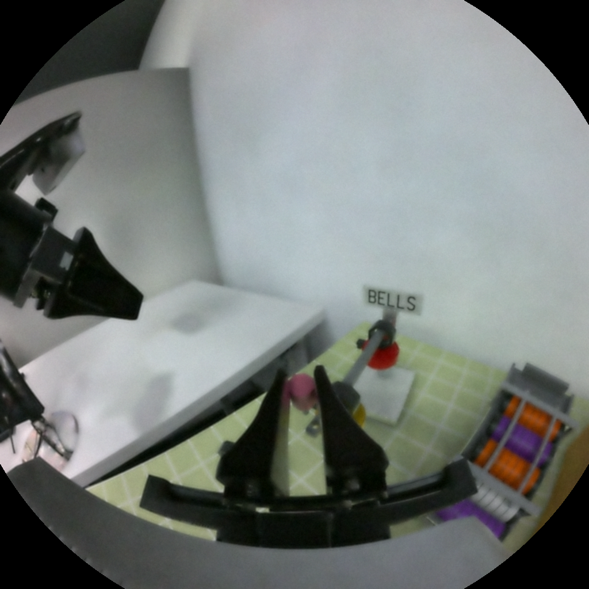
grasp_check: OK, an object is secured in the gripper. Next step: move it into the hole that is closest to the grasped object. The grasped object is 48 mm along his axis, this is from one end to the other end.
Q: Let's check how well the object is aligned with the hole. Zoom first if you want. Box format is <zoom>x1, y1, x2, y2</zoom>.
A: <zoom>240, 360, 340, 460</zoom>
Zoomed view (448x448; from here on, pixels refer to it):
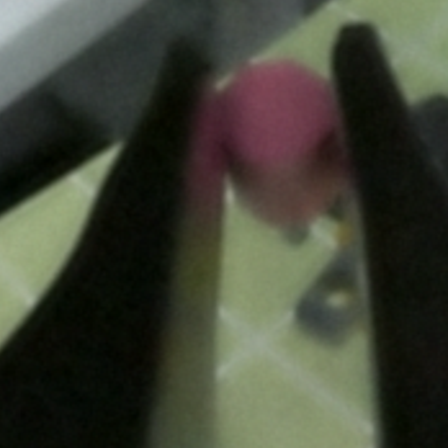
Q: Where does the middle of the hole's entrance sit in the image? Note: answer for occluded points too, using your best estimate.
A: [338, 288]
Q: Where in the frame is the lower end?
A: [297, 241]
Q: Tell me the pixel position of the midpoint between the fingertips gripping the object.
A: [274, 72]
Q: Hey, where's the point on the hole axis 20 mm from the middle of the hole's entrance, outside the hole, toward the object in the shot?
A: [330, 217]
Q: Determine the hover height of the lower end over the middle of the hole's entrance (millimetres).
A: 3 mm
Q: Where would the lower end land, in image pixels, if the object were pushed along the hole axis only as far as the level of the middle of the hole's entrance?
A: [298, 250]
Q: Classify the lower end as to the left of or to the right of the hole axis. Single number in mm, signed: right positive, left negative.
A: -6
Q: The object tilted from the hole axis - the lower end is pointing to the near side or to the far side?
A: far side
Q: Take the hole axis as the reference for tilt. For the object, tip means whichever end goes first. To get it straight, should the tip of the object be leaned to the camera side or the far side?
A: Lean it 15° to the camera side.
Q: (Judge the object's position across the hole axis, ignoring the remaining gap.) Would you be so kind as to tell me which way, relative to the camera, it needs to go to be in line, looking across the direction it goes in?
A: Toward the camera
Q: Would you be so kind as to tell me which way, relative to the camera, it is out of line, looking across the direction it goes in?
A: Away from the camera
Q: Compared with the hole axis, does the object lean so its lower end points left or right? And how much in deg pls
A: 0°
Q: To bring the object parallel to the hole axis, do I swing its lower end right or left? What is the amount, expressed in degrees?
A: 0°
